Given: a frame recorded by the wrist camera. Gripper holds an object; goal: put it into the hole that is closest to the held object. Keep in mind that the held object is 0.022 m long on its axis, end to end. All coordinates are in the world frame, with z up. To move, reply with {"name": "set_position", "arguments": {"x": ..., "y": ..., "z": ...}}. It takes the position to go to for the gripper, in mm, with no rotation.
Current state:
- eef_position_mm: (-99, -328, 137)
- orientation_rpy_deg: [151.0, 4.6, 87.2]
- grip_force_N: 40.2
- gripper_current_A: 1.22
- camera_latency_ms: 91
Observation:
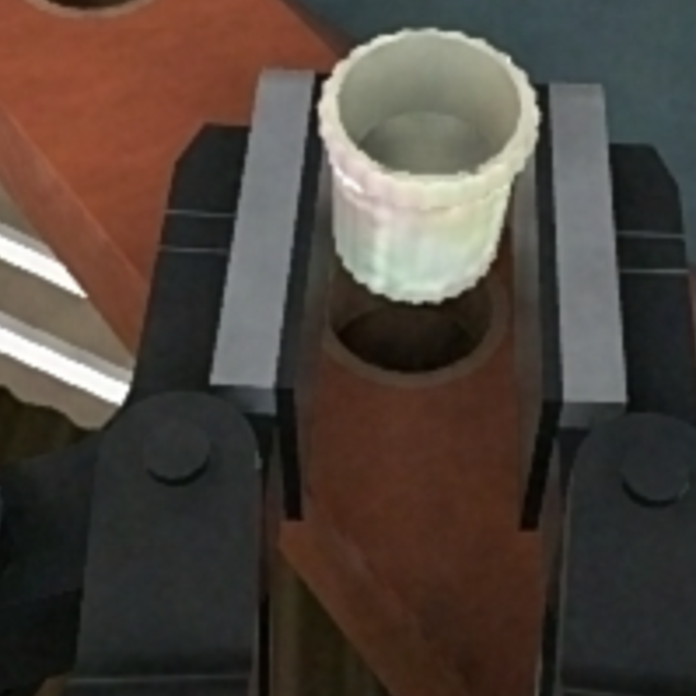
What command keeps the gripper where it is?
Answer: {"name": "set_position", "arguments": {"x": -99, "y": -328, "z": 137}}
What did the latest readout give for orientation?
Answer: [151.0, 4.6, 87.2]
